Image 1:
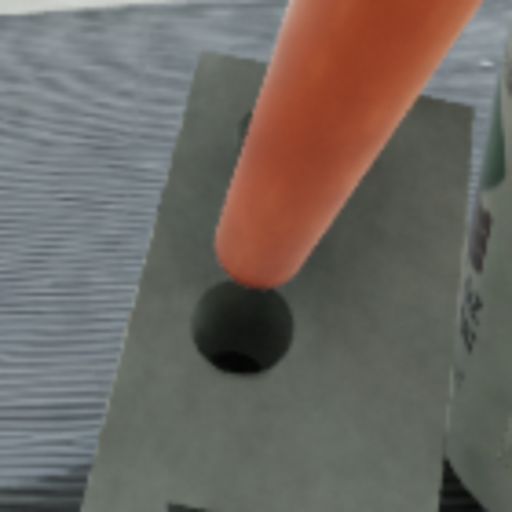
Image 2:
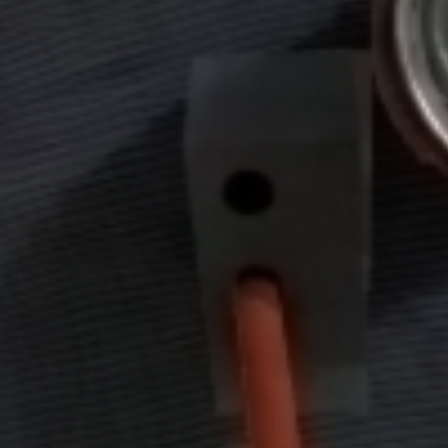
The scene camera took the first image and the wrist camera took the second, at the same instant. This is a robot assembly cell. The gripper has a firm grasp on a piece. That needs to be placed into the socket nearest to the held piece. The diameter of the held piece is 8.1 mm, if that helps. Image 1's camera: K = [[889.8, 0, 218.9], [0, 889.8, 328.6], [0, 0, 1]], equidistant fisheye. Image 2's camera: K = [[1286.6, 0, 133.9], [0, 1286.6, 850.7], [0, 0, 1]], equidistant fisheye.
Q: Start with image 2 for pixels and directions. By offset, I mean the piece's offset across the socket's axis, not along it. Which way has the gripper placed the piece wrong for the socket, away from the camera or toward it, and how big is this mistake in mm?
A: Toward the camera, 4.4 mm.
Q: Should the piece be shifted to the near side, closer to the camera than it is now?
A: No
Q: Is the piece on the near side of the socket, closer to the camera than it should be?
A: Yes
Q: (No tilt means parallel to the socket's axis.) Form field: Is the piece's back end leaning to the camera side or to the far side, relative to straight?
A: The back end leans 9° to the far side.
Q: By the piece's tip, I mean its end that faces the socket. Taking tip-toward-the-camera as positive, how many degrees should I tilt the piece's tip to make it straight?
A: -9 degrees
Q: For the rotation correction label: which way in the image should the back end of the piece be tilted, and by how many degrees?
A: Left, 6°
